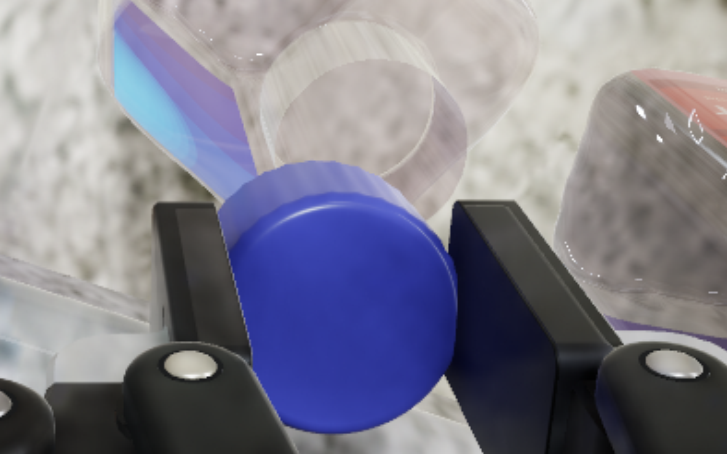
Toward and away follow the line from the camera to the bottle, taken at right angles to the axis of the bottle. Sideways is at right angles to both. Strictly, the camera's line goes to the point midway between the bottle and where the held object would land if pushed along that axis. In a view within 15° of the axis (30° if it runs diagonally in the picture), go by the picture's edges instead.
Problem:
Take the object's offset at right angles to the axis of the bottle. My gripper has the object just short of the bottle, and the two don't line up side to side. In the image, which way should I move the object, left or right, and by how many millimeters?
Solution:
Right, 13.0 mm
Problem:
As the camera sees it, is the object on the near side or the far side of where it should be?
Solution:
the far side
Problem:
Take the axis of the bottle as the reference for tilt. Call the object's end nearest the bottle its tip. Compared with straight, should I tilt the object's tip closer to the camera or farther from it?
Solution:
Closer to the camera.
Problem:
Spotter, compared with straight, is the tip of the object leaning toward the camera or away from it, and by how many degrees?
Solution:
Away from the camera, 6°
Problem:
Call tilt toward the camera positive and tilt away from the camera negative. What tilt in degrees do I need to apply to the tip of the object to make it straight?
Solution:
+6°
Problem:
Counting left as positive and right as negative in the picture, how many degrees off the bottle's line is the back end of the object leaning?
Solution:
-4°
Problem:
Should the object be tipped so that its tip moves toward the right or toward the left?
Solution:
Its tip should move toward the right.
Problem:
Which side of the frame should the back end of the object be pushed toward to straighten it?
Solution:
Left
